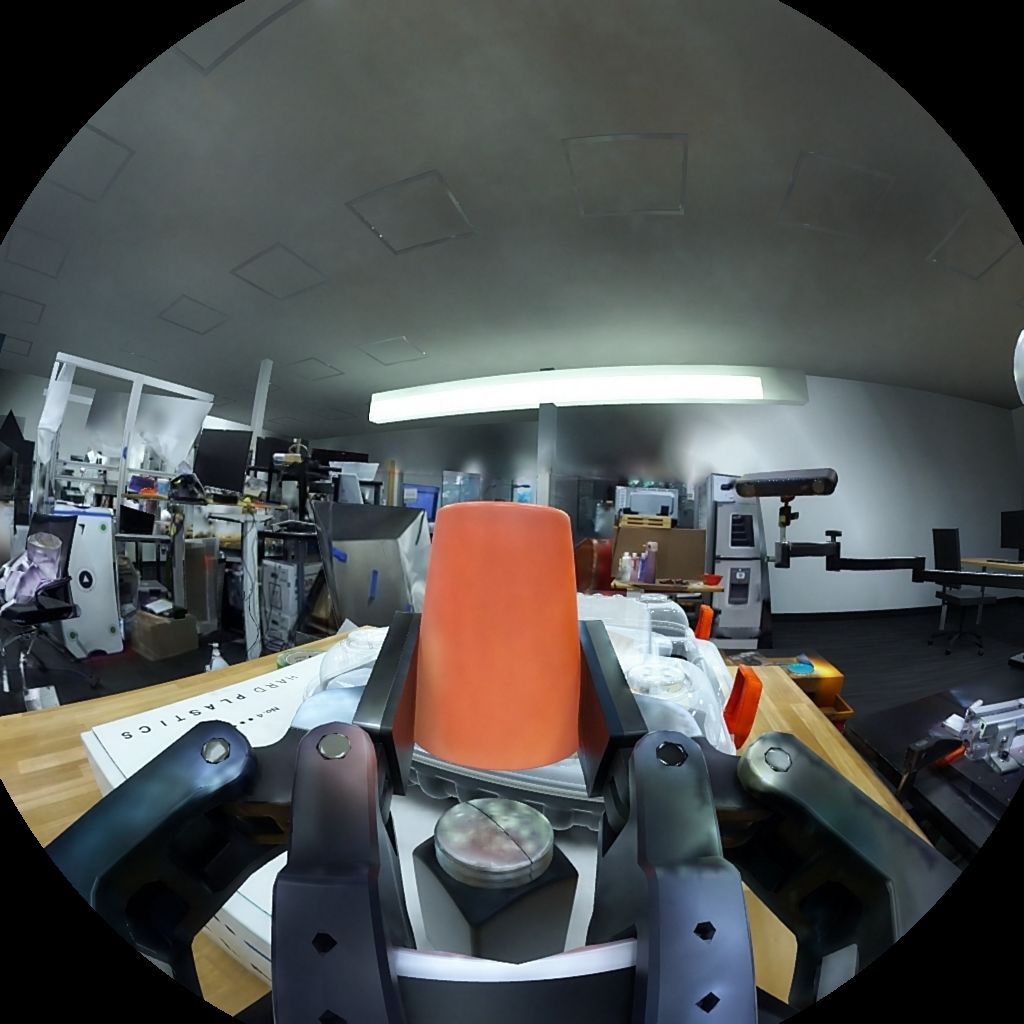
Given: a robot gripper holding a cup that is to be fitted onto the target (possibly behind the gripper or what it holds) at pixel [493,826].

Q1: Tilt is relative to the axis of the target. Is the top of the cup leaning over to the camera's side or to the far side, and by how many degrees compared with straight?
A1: To the far side, 6 degrees.
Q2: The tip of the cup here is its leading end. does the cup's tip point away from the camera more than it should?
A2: no
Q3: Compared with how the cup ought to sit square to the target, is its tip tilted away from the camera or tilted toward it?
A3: Toward it
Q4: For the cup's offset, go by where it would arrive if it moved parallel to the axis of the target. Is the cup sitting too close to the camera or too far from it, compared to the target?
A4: Too far
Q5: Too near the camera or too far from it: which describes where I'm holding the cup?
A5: Too far from it.
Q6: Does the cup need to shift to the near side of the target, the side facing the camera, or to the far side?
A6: near
